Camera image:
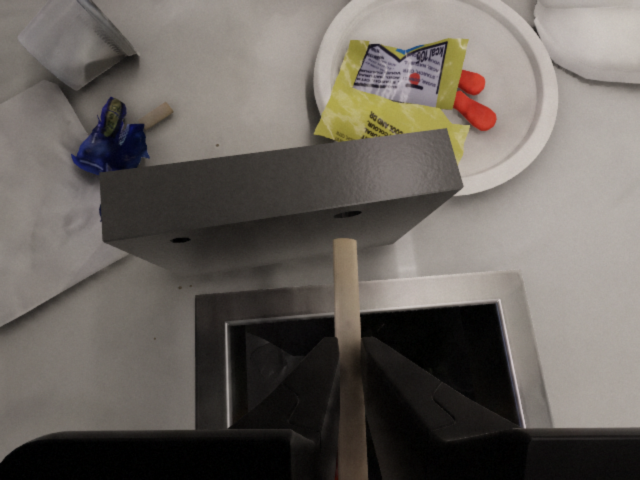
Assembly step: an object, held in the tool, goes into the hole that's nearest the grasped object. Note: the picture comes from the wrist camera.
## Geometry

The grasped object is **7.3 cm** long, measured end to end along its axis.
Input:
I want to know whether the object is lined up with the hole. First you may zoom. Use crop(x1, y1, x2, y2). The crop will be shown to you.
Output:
crop(260, 170, 430, 340)
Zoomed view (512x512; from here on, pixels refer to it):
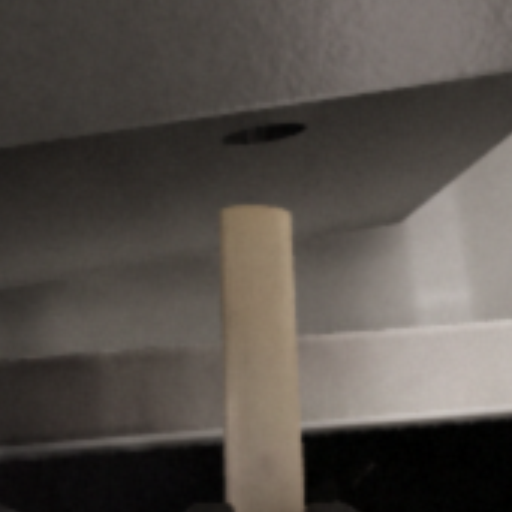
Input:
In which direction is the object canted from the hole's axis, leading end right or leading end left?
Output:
right
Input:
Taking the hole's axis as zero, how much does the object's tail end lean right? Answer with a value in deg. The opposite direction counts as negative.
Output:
-9
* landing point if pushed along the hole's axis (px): (237, 130)
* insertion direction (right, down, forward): [-0.18, -0.96, 0.22]
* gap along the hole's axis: 10.1 mm
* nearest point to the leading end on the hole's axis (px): (280, 214)
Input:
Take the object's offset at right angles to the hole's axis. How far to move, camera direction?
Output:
4.0 mm away from the camera.
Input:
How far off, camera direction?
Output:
4.0 mm too close to the camera.
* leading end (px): (254, 213)
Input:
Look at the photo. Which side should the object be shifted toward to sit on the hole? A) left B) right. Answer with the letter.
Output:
B
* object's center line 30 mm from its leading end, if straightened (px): (308, 477)
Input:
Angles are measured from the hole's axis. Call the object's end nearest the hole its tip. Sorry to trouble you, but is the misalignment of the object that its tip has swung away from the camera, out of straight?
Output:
Yes
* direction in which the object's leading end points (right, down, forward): [-0.01, -0.93, 0.36]
